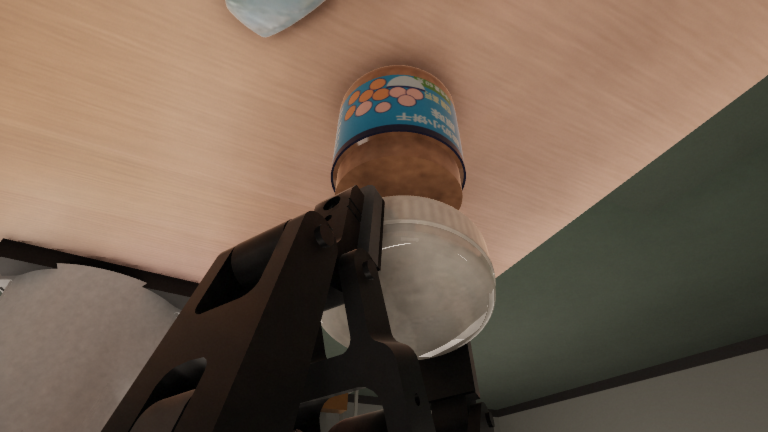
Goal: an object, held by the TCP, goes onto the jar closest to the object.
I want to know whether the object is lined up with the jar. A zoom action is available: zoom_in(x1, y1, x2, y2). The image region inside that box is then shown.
zoom_in(270, 80, 580, 390)
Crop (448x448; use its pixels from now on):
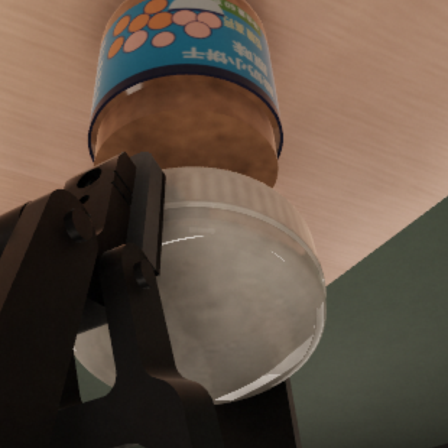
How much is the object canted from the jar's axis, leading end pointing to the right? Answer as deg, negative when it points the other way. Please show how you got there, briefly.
Leading end at [190, 267]
20 mm back along its center line: [192, 321]
If it were straight, that would be at [191, 333]
The difference has a component of 0.4 px to the right
At about 3.83 px/mm, that's 0.4 / 3.83 = 0.1 mm
Its rear end leans asin(0.1 / 20) = 0° that way
So: 0
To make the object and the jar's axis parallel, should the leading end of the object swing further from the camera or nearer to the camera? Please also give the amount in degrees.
nearer, 16 deg
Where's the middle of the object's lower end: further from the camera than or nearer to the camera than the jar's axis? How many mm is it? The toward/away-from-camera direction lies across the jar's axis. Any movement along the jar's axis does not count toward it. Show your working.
Leading end at [190, 267], jar at [185, 177]
Gap along the axis ≈ 37.6 mm
Pushed straight on, it lands at [188, 168]
Its miss has a component of 8.6 px nearer to the camera
Scale that way ≈ 1.93 px/mm
Offset = 8.6 / 1.93 = 4.5 mm
So: nearer, 4.5 mm
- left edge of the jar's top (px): [93, 179]
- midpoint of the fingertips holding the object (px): [192, 272]
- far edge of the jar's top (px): [186, 229]
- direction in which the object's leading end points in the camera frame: [0.02, -0.59, 0.81]
